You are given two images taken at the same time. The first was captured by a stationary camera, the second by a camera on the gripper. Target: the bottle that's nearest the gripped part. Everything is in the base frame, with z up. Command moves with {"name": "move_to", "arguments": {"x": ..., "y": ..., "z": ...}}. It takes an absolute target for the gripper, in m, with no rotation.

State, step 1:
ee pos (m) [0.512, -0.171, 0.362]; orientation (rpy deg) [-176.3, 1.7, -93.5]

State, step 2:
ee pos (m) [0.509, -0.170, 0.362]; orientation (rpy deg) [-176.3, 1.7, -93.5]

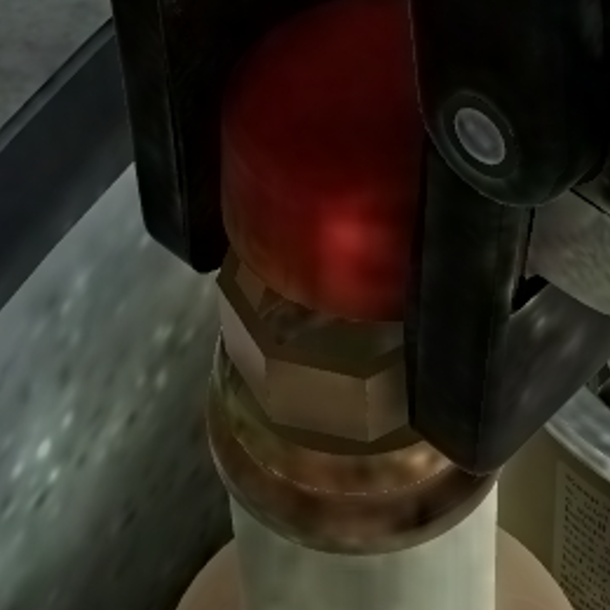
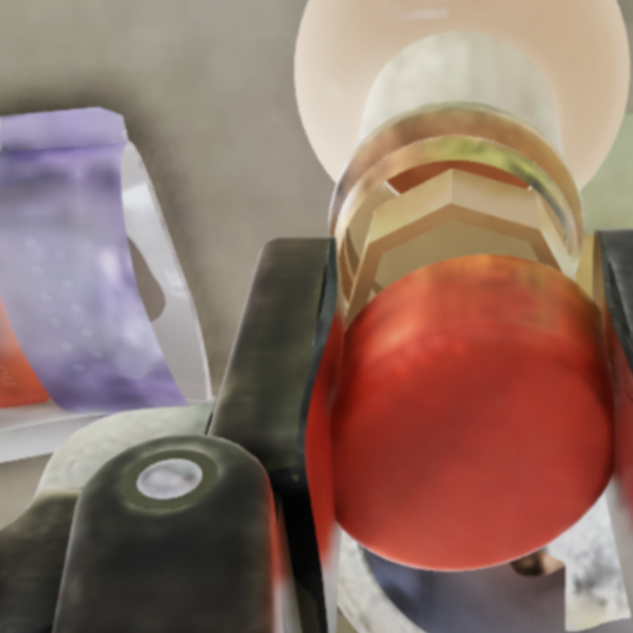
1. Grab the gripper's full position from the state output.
[0.509, -0.170, 0.362]

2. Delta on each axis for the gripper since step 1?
[-0.003, 0.001, 0.000]
